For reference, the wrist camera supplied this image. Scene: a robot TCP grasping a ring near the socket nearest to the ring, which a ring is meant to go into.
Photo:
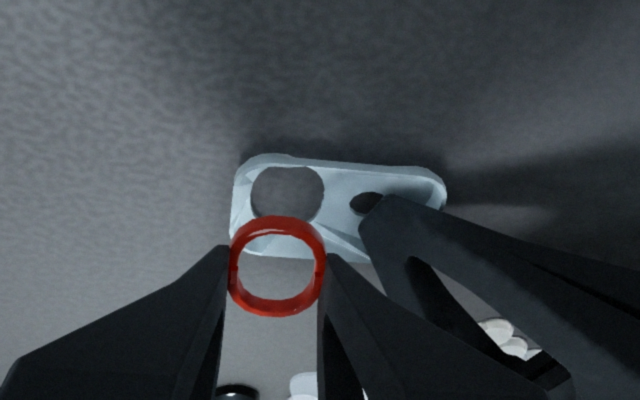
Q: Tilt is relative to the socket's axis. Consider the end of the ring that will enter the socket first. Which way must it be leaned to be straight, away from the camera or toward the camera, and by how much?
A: Toward the camera, 9°
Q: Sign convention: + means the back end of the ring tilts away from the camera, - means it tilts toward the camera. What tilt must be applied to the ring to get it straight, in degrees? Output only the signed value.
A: +9
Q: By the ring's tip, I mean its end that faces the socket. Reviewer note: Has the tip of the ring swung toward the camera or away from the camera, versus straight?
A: The tip has swung 9° away from the camera.
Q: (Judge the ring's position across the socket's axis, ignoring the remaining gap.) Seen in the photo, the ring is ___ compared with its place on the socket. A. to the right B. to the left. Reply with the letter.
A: B
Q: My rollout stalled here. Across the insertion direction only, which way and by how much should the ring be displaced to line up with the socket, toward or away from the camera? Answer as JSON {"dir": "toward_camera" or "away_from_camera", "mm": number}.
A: {"dir": "away_from_camera", "mm": 11.6}
